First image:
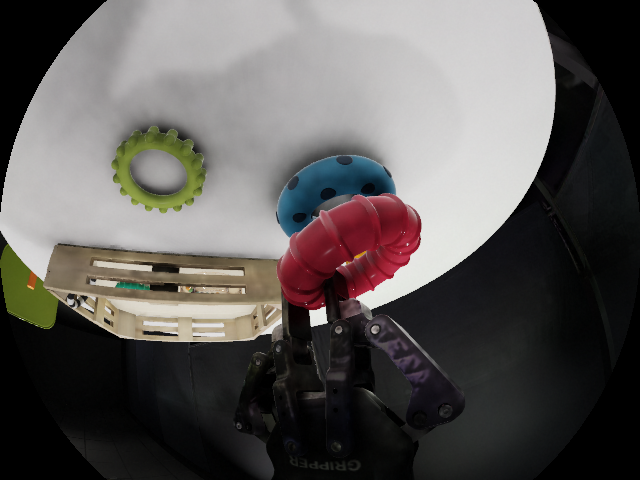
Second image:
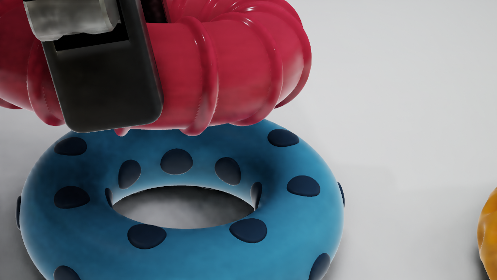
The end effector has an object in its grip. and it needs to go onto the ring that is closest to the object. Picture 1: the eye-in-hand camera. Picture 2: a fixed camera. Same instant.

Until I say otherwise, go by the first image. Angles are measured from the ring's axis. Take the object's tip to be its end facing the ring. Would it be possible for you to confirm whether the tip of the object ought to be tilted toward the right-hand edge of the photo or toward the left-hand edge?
It ought to be tilted toward the right-hand edge.

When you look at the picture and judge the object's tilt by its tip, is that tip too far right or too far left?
The tip is too far left.

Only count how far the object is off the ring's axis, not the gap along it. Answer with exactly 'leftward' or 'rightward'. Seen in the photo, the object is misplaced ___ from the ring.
leftward

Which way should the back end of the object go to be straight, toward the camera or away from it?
Away from the camera, by 2°.

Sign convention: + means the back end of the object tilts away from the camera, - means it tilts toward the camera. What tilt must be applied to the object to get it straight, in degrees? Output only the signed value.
+2

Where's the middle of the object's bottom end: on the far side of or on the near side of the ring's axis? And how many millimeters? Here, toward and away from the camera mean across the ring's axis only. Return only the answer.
Near side, 14 mm
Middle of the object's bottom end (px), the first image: (343, 241)
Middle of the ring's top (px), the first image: (343, 222)
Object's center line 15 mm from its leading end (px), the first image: (353, 259)
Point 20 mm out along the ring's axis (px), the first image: (351, 244)
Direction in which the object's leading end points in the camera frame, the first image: [-0.39, -0.75, 0.54]
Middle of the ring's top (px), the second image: (183, 162)
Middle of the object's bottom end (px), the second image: (134, 92)
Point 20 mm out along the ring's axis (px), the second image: (185, 102)
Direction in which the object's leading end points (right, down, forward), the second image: [-0.09, 0.94, 0.33]
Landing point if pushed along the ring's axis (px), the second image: (135, 160)
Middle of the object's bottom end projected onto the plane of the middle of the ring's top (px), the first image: (334, 214)

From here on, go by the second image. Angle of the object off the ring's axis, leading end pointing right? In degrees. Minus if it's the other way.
-3

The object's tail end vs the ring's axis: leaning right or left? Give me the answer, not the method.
Right
